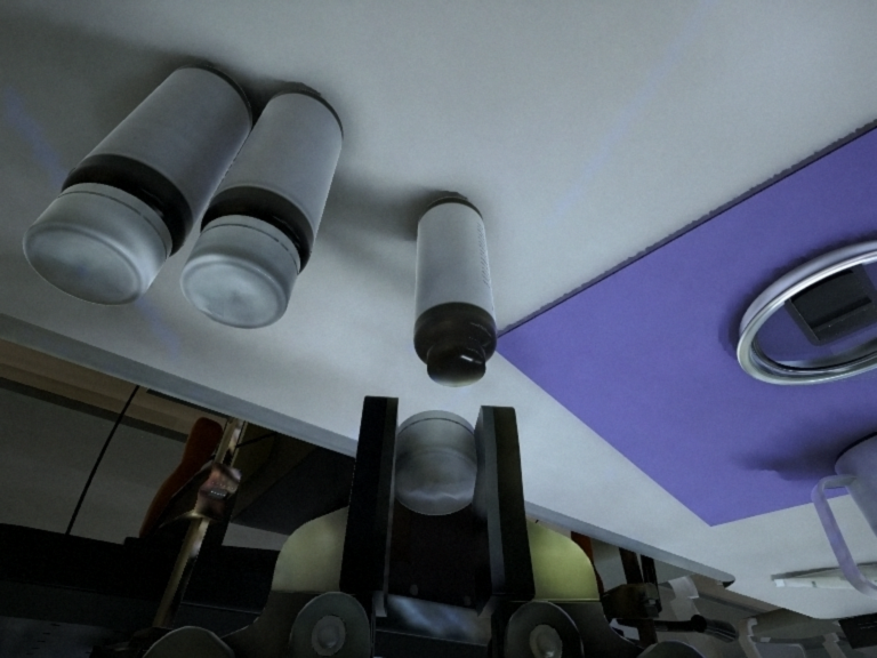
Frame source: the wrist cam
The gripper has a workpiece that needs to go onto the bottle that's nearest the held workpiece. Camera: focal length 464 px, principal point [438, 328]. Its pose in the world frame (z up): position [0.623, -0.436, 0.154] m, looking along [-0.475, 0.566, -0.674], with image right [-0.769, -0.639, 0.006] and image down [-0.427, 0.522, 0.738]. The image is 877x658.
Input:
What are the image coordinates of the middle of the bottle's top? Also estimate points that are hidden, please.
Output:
[456, 370]

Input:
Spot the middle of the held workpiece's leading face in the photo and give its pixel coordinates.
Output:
[435, 443]

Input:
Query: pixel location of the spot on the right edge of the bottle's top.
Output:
[486, 369]

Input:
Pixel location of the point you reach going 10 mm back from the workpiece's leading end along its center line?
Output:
[435, 472]

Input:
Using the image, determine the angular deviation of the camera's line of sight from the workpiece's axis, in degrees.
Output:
41

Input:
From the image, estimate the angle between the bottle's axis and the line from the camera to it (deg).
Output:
53

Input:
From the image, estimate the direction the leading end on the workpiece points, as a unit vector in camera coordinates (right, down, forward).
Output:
[-0.01, -0.45, 0.89]

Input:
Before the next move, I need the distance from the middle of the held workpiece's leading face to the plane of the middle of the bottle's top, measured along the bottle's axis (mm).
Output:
19.4

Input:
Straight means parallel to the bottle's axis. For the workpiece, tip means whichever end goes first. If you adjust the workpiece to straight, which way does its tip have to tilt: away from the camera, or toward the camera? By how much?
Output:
Toward the camera, 21 degrees

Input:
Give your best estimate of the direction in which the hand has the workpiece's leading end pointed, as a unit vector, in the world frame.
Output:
[-0.22, 0.28, -0.93]

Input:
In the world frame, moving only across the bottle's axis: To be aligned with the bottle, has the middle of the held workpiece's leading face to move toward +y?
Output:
no

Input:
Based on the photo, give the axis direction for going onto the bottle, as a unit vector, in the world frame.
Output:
[0.00, 0.00, -1.00]

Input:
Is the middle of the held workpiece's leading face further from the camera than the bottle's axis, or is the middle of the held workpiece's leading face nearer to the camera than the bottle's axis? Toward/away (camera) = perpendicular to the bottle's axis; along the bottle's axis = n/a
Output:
further
